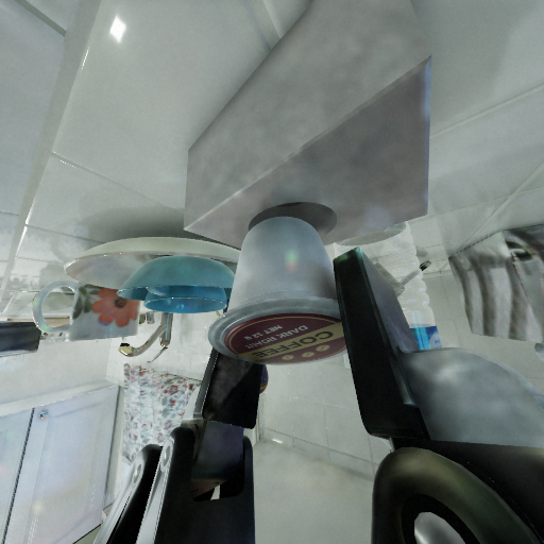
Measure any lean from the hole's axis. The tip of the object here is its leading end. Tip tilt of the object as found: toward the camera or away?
As found, the tip is tilted 27° away from the camera.
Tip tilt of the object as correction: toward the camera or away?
As correction, the tip should be tilted 27° toward the camera.
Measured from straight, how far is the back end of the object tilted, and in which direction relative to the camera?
27°, toward the camera
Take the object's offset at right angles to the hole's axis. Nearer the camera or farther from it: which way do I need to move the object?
Nearer the camera.
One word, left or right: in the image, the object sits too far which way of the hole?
left
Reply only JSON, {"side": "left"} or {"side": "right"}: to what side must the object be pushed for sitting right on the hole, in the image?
{"side": "right"}
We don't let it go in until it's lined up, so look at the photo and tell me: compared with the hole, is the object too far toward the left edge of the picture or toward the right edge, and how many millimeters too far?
Toward the left edge, 5.8 mm
